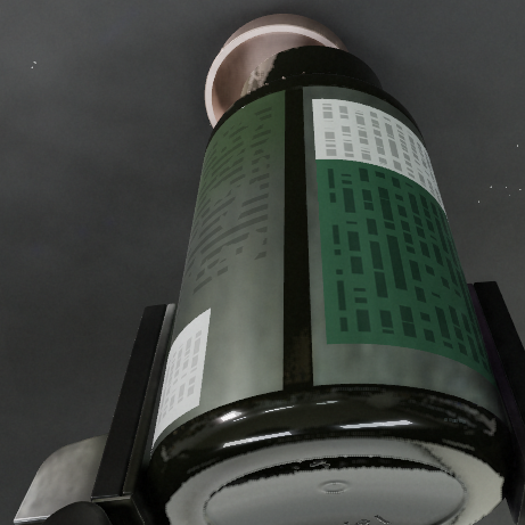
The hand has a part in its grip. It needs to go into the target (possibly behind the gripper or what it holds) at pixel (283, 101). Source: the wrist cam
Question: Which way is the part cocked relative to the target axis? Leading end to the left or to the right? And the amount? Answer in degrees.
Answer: Left, 3°
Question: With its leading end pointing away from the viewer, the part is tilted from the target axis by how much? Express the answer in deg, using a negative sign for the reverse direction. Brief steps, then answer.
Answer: Leading end at [312, 107]
50 mm back along its center line: [319, 223]
If it were straight, that would be at [312, 184]
The difference has a component of 42.1 px away from the viewer
At about 3.37 px/mm, that's 42.1 / 3.37 = 12.5 mm
Its back end leans asin(12.5 / 50) = 14° that way, so its leading end points toward the viewer
Answer: -14
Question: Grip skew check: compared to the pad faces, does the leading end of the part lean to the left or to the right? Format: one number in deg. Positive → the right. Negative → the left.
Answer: 0
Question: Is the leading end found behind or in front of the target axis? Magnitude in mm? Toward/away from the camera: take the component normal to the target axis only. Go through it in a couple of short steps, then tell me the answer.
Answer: Leading end at [312, 107], target at [283, 101]
Gap along the axis ≈ 6.7 mm
Pushed straight in, it lands at [312, 99]
Its miss has a component of 3.3 px toward the viewer
Scale that way ≈ 2.71 px/mm
Offset = 3.3 / 2.71 = 1.2 mm
Answer: In front, 1.2 mm
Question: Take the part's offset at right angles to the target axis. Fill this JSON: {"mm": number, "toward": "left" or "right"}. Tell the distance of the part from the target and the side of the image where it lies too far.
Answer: {"mm": 10.0, "toward": "right"}
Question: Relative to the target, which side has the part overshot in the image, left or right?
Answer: Right
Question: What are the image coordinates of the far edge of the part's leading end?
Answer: [307, 160]
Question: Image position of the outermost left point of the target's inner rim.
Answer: [210, 96]
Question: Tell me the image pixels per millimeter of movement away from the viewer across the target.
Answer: 2.7
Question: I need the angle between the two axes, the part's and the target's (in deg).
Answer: 15°
